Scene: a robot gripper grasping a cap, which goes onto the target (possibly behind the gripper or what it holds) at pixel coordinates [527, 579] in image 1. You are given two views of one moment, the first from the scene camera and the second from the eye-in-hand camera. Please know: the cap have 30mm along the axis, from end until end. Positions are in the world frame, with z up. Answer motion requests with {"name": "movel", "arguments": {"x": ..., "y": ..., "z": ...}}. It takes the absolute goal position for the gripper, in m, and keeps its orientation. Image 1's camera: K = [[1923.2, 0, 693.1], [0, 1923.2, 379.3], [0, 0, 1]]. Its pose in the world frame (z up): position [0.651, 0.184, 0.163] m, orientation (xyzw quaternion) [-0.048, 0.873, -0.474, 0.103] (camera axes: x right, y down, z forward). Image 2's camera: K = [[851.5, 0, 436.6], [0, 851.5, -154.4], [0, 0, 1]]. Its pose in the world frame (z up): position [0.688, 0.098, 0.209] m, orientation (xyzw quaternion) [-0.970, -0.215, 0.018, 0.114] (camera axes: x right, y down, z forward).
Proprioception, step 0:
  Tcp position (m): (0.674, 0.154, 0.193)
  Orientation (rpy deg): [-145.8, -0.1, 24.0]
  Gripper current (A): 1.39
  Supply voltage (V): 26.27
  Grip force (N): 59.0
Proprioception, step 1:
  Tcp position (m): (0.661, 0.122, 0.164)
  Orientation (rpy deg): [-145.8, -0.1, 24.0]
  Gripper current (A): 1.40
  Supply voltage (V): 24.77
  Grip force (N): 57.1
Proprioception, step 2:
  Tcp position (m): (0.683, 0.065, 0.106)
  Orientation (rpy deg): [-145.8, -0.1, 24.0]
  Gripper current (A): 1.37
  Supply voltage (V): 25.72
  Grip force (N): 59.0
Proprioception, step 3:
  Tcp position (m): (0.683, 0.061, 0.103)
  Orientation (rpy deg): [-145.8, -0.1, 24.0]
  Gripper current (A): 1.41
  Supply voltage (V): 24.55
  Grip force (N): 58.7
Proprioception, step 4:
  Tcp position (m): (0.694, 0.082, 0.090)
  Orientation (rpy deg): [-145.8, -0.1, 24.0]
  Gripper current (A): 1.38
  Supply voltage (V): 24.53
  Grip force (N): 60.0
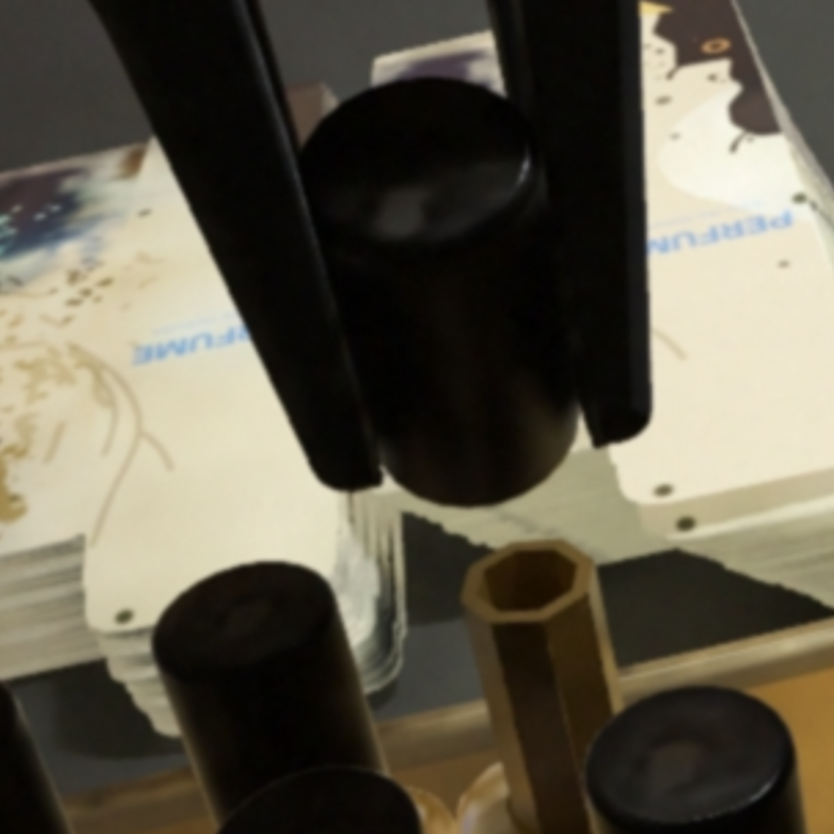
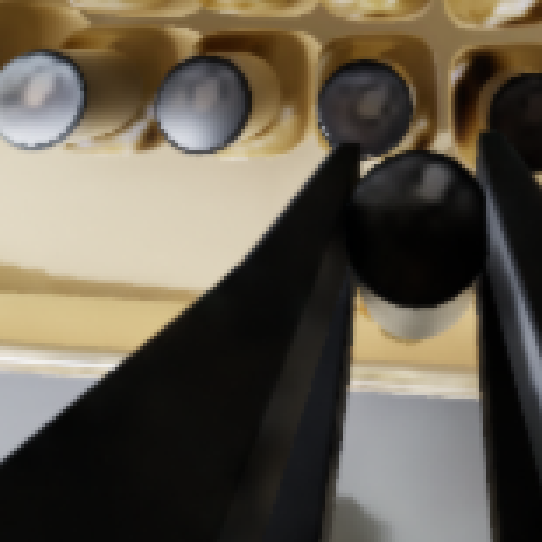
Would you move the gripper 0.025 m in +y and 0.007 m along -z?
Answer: {"name": "movel", "arguments": {"x": 0.694, "y": 0.107, "z": 0.083}}

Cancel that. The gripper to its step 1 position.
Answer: {"name": "movel", "arguments": {"x": 0.661, "y": 0.122, "z": 0.164}}
